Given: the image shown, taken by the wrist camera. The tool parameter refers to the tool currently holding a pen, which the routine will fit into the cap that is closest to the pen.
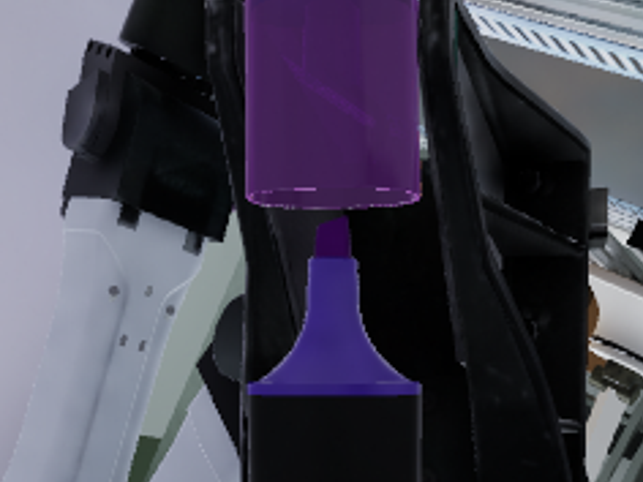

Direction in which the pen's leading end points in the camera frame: [0.00, -1.00, -0.09]
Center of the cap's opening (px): (333, 198)
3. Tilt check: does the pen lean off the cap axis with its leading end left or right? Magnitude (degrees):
0.0 degrees
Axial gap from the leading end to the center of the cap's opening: 2 mm
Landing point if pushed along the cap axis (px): (333, 200)
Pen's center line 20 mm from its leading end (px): (334, 345)
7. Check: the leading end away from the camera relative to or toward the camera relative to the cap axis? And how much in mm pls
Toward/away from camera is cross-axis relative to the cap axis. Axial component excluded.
Unclear from this view: probably between 7 mm toward and 3 mm away. A closer look or another angle would help.
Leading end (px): (333, 216)
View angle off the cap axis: 79.5 degrees
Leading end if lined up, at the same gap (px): (333, 214)
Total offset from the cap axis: 2 mm
